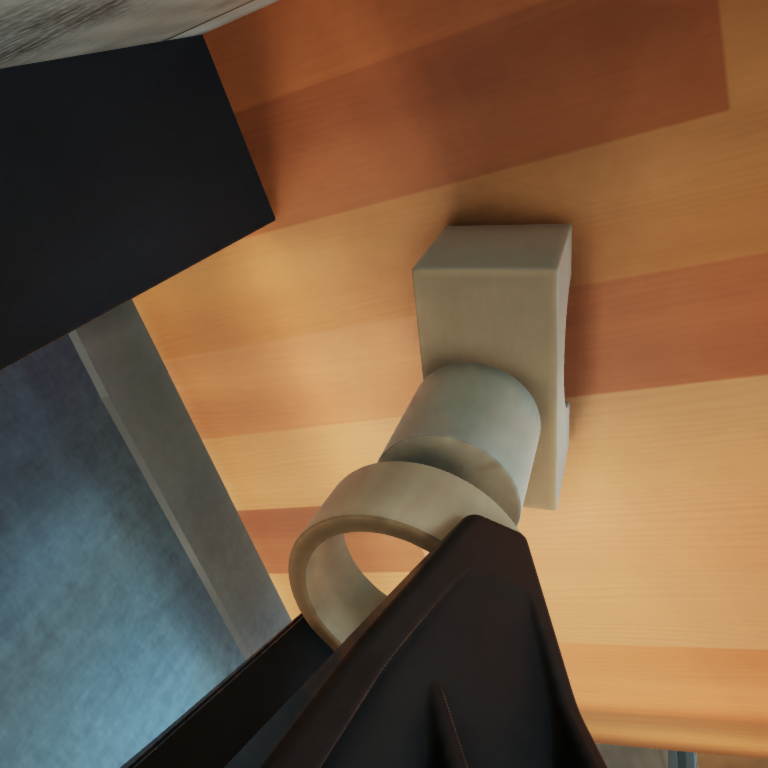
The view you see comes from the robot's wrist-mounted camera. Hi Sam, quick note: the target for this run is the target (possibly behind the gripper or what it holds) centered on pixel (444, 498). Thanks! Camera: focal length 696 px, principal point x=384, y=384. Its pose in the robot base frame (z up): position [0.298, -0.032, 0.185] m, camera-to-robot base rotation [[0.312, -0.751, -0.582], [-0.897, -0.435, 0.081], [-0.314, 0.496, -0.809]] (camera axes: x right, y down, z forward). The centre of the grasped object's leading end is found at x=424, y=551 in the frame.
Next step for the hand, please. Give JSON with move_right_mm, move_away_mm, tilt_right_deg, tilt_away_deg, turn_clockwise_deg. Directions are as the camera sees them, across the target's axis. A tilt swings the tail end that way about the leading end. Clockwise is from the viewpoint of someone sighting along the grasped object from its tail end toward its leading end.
{"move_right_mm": -0.1, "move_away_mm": -5.7, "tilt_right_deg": 5, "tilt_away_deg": -1, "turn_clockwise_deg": 0}

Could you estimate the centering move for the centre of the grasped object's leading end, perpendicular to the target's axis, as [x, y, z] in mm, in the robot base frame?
[5.7, 0.7, 0.0]

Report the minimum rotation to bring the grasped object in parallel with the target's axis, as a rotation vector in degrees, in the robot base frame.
[4, 1, 0]

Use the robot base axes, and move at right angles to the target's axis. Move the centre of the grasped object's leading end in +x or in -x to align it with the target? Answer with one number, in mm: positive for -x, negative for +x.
-5.7

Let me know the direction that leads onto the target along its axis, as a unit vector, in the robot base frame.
[0.00, 0.00, -1.00]

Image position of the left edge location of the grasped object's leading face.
x=328, y=504

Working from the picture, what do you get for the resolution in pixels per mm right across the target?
5.3

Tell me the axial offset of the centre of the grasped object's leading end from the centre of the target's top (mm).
8.9

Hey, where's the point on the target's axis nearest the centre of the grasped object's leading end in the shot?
x=432, y=530

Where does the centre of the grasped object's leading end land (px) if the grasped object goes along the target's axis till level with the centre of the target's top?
x=436, y=519

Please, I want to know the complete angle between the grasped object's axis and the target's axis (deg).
5
